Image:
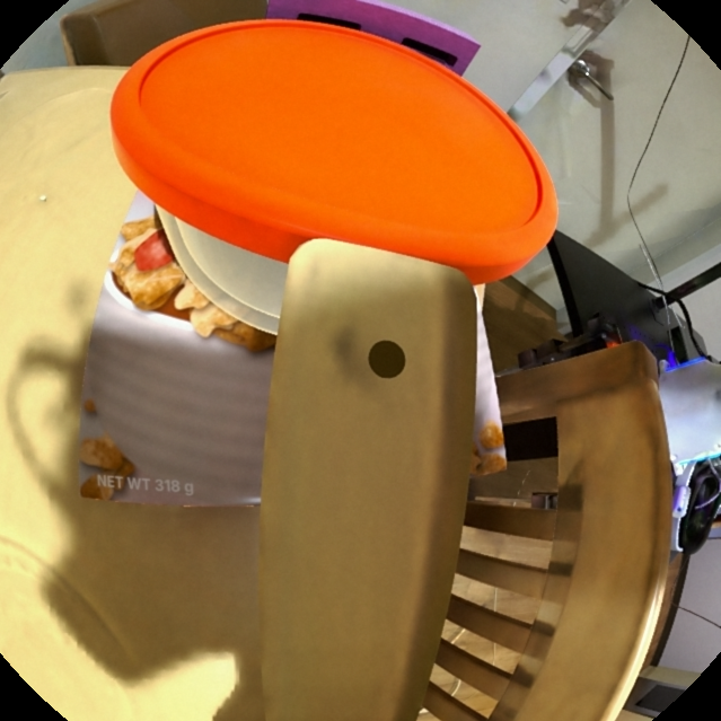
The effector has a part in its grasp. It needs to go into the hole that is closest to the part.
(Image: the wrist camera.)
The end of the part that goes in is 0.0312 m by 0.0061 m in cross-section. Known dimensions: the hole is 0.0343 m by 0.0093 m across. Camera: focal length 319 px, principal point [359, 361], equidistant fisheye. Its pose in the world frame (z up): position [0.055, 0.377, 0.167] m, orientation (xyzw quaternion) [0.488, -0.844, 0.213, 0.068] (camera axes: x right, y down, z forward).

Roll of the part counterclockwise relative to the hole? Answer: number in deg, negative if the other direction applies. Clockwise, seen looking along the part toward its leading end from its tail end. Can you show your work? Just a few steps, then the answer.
Across its leading end, its midline runs from [300, 244] to [465, 280]
Matched to the hole, that would run from [300, 241] to [463, 282]
So it's rolled about 4° counterclockwise
Answer: 4
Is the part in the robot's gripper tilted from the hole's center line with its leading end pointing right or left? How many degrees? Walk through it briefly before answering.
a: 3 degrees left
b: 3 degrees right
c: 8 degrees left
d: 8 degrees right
Leading end at [388, 261]
50 mm back along its center line: [363, 583]
If it were straight, that would be at [411, 588]
The difference has a component of 46.9 px left
At about 7.11 px/mm, that's 46.9 / 7.11 = 6.6 mm
Its tail end leans asin(6.6 / 50) = 8° that way, so its leading end points right
Answer: d
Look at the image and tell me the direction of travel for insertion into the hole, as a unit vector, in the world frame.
[0.87, -0.50, 0.00]
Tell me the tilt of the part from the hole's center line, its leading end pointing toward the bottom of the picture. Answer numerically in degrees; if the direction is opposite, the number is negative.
-3
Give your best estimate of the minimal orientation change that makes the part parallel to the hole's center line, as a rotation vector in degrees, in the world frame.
[3, 4, 6]
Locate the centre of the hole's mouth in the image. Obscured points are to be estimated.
[328, 24]
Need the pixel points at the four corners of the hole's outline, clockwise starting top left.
[298, 12], [362, 24], [357, 37], [294, 26]
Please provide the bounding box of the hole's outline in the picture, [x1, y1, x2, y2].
[294, 12, 362, 37]
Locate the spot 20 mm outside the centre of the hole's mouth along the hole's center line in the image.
[327, 31]
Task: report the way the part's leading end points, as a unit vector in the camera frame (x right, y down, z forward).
[0.09, -0.97, 0.25]
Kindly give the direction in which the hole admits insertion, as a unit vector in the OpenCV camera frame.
[-0.05, -0.95, 0.29]
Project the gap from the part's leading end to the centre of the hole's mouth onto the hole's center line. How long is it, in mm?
Unclear from nearly end-on: probably 159 to 181 mm. A look from the side would help.
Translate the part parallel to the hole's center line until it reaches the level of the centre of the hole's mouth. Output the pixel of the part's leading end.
[353, 23]
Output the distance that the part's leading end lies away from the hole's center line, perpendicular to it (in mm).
13.2 mm
